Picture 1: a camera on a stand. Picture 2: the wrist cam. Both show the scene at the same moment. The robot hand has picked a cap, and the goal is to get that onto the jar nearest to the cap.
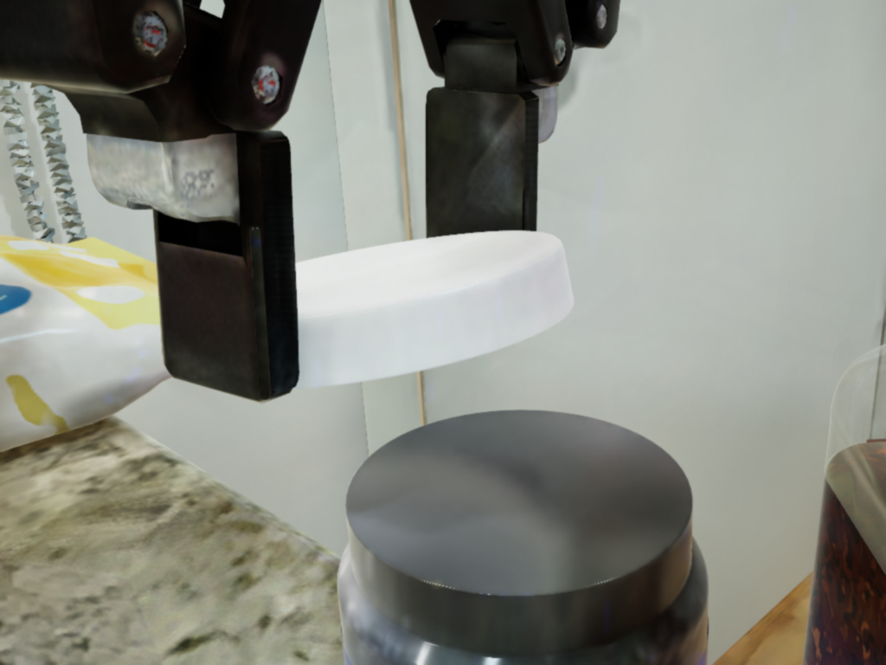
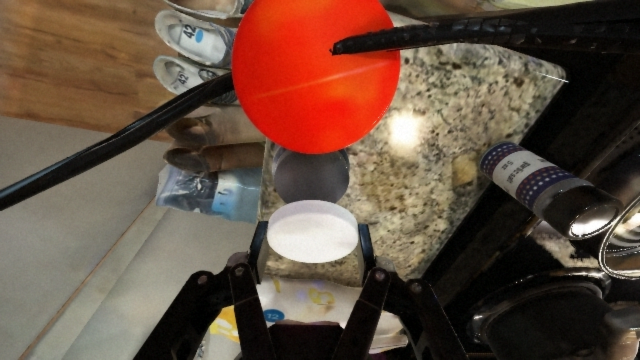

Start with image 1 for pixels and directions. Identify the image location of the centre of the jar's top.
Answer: (516, 486)
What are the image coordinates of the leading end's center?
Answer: (385, 332)
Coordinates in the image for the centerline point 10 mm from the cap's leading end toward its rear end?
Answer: (375, 276)
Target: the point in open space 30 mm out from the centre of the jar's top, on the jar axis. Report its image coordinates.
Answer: (510, 324)
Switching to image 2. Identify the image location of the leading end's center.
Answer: (313, 228)
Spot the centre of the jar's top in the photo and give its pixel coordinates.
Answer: (312, 182)
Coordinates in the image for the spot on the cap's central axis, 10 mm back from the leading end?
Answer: (312, 240)
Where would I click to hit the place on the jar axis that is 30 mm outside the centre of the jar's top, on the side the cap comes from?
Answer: (314, 207)
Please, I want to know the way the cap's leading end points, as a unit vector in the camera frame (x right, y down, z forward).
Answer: [0.02, -0.71, 0.71]
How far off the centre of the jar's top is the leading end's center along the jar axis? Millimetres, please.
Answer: 23.3 mm
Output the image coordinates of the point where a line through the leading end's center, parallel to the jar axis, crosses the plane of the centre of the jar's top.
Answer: (311, 208)
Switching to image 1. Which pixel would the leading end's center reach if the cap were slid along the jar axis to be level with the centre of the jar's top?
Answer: (396, 449)
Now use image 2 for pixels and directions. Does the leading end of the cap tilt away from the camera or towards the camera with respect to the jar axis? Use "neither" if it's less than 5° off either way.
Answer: Towards
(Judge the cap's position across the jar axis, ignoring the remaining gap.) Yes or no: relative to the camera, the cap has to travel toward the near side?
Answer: Yes
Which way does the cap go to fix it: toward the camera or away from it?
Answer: Toward the camera, 25.6 mm.
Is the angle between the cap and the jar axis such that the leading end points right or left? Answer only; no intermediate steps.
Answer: Right
